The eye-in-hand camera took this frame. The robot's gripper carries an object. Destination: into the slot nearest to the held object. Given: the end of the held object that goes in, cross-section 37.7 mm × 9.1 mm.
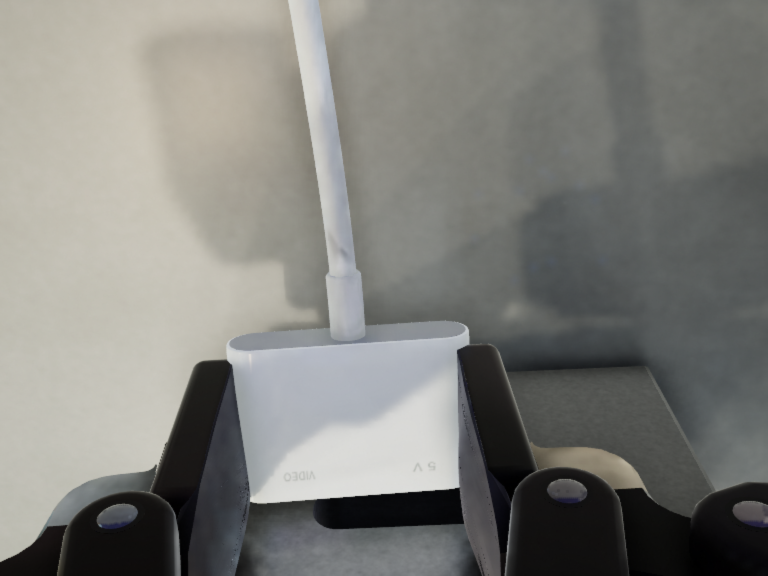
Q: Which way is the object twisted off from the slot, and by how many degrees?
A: Counterclockwise, 3.8°

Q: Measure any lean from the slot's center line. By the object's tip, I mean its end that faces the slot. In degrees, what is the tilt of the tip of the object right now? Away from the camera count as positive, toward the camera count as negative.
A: -9.6°

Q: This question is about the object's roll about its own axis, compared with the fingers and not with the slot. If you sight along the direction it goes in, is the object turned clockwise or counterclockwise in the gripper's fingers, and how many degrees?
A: Counterclockwise, 2.8 degrees

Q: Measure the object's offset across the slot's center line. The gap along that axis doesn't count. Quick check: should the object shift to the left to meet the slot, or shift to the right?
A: It should shift to the right.
